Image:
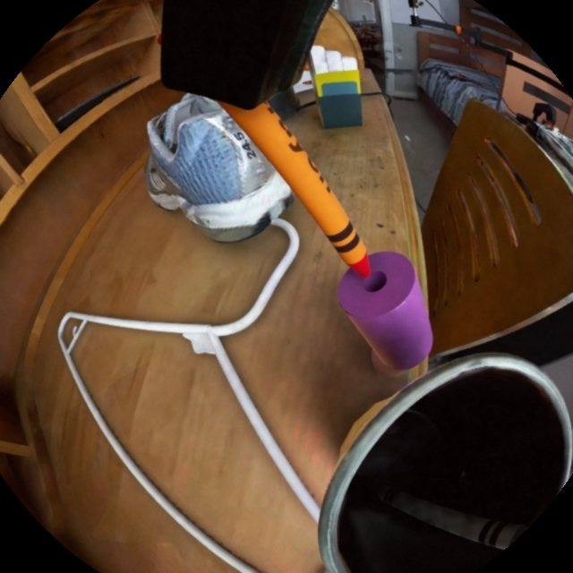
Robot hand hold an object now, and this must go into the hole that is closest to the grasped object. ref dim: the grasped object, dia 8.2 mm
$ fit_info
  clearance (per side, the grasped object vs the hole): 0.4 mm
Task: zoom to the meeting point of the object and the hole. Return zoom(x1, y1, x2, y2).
zoom(280, 200, 400, 320)
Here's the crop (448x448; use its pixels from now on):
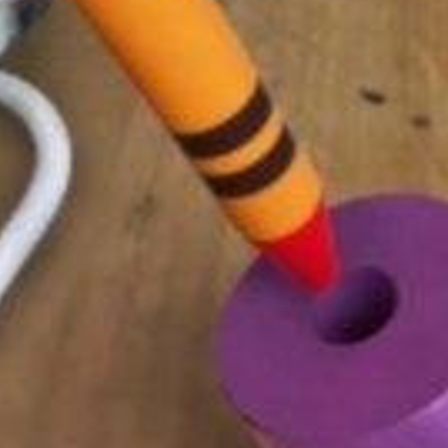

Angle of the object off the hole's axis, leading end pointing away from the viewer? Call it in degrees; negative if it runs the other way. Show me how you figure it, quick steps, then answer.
Leading end at (323, 281)
20 mm back along its center line: (230, 129)
If it were straight, that would be at (227, 119)
The difference has a component of 9.3 px toward the viewer
At about 6.71 px/mm, that's 9.3 / 6.71 = 1.4 mm
Its rear end leans asin(1.4 / 20) = 4° that way, so its leading end points away from the viewer
Answer: +4

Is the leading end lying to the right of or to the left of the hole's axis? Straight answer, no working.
Left

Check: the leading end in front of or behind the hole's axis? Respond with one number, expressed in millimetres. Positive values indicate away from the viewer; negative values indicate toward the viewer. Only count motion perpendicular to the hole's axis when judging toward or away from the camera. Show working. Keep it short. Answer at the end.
Leading end at (323, 281), hole at (353, 305)
Gap along the axis ≈ 2.4 mm
Pushed straight in, it lands at (332, 297)
Its miss has a component of 17.5 px away from the viewer
Scale that way ≈ 7.61 px/mm
Offset = 17.5 / 7.61 = 2.3 mm
Answer: +2.3
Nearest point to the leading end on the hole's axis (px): (344, 289)
